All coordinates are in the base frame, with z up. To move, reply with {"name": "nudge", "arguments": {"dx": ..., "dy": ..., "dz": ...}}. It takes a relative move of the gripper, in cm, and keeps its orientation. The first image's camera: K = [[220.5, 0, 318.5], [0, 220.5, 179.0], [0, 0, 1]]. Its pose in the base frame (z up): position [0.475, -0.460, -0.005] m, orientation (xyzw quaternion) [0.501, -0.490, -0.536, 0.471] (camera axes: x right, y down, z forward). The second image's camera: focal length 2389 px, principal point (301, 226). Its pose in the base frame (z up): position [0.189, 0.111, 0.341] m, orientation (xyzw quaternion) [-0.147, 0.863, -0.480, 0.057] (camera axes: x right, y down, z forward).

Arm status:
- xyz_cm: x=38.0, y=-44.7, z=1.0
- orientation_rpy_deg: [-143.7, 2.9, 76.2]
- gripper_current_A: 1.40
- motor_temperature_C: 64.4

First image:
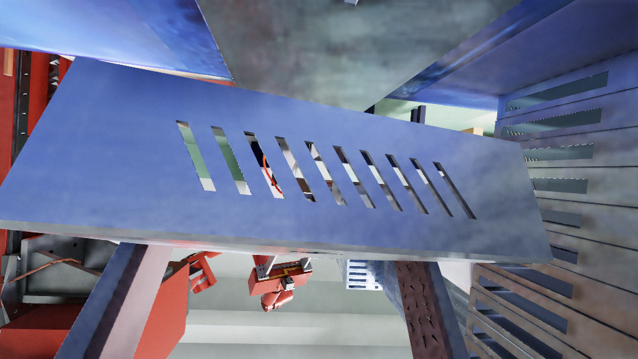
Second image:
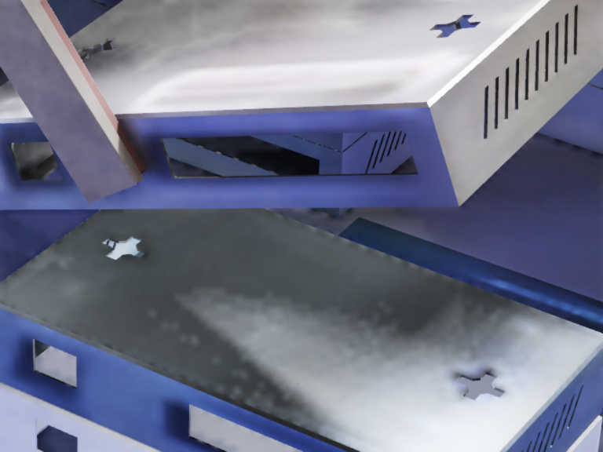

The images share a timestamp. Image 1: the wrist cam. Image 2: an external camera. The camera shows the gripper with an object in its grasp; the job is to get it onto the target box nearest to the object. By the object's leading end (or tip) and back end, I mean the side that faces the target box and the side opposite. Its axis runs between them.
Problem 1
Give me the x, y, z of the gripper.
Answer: x=38.0, y=-44.7, z=1.0

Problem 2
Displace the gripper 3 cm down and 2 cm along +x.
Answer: {"name": "nudge", "arguments": {"dx": 2.0, "dy": 0.0, "dz": -3.0}}
